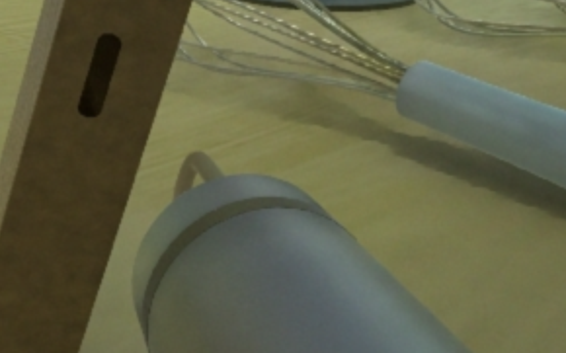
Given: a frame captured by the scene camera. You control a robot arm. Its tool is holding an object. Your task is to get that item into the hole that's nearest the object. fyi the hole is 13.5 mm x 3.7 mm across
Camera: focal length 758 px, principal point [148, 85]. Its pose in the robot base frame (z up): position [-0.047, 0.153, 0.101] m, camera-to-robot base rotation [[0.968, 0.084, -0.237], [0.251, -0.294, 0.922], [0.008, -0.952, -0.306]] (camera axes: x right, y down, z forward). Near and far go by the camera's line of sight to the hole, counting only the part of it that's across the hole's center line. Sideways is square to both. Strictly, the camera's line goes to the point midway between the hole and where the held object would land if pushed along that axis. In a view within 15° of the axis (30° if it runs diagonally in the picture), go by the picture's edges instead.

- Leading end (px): [181, 185]
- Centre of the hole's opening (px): [99, 76]
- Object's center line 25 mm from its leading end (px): [247, 290]
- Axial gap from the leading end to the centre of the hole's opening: 29.7 mm
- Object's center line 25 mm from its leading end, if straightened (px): [248, 309]
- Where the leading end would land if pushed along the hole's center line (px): [136, 103]
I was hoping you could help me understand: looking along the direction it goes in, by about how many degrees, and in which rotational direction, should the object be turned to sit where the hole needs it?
6° clockwise
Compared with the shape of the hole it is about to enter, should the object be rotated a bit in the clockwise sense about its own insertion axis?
Yes
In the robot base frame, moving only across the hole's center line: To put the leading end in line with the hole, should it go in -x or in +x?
-x
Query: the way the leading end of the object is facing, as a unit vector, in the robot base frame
[-0.42, 0.90, -0.07]
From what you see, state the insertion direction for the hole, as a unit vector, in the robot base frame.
[-0.43, 0.90, 0.00]
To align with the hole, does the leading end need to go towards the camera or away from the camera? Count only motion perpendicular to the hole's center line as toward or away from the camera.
Towards
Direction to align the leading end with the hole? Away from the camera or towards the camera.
Towards
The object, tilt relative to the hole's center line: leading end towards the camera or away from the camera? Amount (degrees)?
Away, 4 deg
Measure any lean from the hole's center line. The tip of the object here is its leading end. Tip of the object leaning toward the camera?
No
